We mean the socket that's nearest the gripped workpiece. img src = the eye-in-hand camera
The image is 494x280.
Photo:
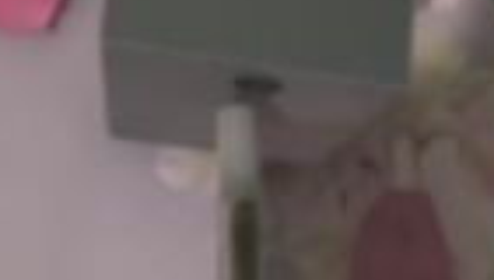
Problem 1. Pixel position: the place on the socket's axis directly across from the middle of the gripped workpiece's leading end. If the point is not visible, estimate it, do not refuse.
[255, 112]
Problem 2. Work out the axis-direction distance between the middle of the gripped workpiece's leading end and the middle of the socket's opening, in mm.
6 mm
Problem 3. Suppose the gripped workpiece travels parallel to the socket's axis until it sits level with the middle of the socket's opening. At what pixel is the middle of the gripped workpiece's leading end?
[241, 86]
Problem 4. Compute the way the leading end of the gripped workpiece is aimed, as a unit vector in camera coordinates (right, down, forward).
[-0.02, -0.93, 0.38]
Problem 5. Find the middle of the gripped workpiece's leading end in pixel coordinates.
[238, 113]
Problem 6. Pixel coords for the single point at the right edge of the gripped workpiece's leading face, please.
[258, 113]
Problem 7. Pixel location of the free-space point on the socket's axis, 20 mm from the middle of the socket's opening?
[248, 185]
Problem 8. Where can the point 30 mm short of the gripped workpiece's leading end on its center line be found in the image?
[240, 260]
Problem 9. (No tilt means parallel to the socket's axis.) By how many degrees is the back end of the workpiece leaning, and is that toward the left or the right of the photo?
6°, toward the right.
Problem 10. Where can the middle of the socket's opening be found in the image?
[258, 84]
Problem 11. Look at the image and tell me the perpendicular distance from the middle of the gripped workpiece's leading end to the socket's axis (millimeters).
4 mm
